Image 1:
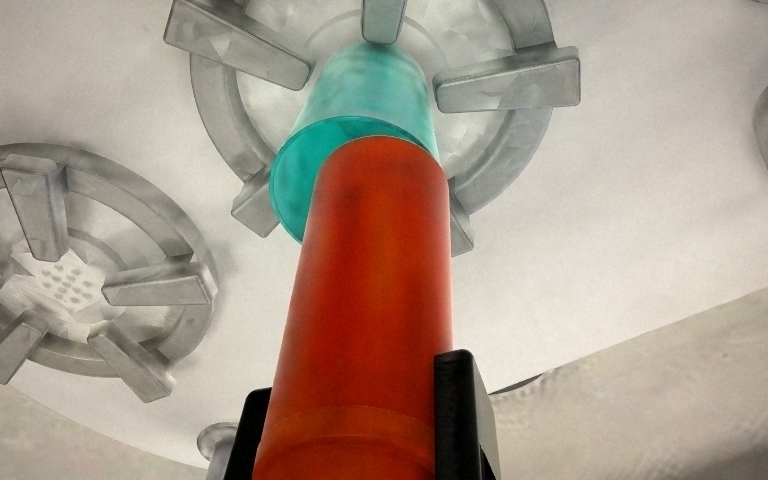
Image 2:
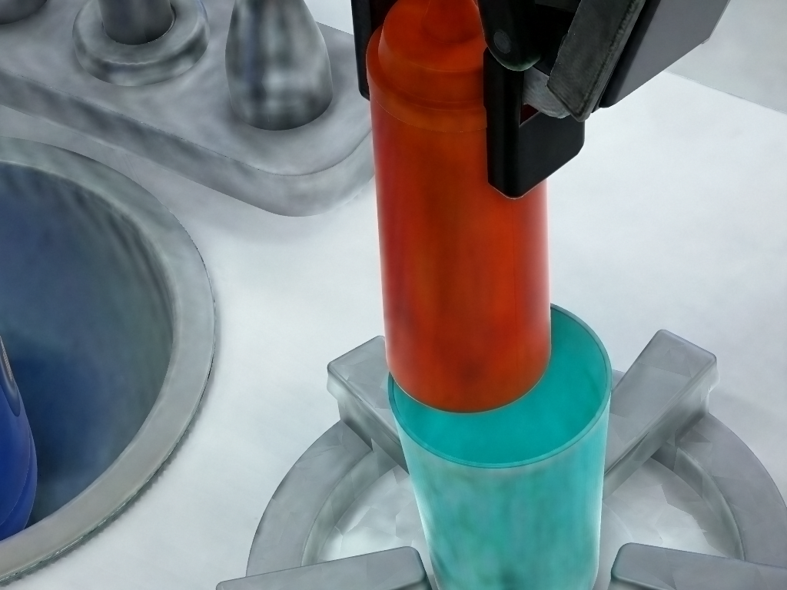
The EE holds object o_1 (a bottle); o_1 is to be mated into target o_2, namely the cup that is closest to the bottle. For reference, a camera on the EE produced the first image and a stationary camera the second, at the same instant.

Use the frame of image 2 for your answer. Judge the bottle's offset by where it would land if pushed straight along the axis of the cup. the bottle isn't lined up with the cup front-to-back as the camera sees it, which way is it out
back, away from the camera
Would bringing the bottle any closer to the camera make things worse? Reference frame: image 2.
No
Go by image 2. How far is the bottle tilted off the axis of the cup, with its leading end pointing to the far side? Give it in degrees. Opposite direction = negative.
0
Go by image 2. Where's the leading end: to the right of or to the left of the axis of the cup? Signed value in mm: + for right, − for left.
-6.2
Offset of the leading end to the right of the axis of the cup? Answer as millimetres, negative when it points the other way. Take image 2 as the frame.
-6.2
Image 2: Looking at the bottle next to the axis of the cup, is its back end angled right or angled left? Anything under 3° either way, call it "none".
none
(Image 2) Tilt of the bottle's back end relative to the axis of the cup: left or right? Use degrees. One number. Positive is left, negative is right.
-1
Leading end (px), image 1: [381, 192]
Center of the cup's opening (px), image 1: [356, 196]
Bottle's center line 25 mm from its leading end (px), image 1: [375, 251]
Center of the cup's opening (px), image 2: [499, 379]
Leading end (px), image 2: [468, 353]
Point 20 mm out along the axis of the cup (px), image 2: [494, 317]
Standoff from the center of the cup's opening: 3.3 mm
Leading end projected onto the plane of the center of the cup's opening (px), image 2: [469, 363]
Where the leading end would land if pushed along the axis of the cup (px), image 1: [382, 185]
